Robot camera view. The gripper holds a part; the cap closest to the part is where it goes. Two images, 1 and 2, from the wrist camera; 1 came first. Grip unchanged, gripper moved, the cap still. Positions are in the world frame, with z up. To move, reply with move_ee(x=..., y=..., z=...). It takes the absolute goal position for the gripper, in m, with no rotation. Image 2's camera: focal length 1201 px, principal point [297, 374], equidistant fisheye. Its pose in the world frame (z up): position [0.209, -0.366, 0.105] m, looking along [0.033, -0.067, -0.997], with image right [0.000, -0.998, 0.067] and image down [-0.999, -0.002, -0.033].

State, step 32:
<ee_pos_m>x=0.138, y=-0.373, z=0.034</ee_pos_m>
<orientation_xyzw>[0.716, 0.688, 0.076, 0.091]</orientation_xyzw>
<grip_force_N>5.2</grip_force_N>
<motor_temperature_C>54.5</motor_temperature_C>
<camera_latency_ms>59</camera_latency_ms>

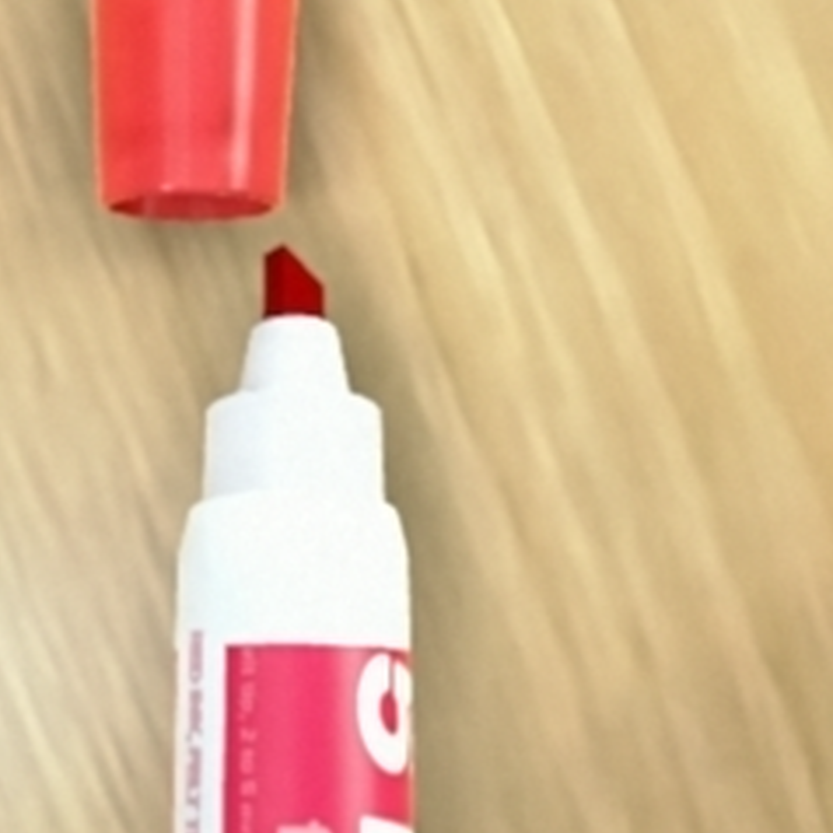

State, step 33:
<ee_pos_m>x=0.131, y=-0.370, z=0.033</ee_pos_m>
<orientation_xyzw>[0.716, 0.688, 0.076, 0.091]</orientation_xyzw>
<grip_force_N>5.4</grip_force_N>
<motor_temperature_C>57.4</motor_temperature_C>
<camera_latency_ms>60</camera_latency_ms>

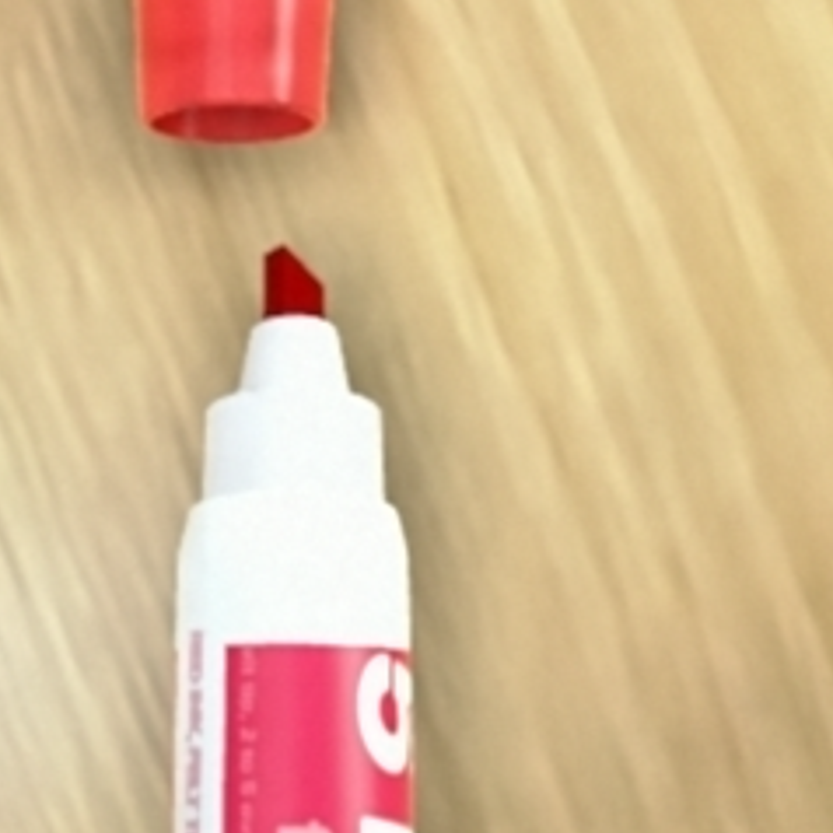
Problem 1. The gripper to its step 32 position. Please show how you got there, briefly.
Now at x=0.131, y=-0.370, z=0.033
Move by x=0.007, y=-0.003, z=0.001
x: 0.131 + 0.007 = 0.138
y: -0.370 - 0.003 = -0.373
z: 0.033 + 0.001 = 0.034
Answer: move_ee(x=0.138, y=-0.373, z=0.034)
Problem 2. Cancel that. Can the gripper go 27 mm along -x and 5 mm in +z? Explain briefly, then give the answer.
Now at x=0.131, y=-0.370, z=0.033
Move by x=-0.027, y=0.000, z=0.005
x: 0.131 - 0.027 = 0.104
y: -0.370 + 0.000 = -0.370
z: 0.033 + 0.005 = 0.038
Answer: move_ee(x=0.104, y=-0.370, z=0.038)
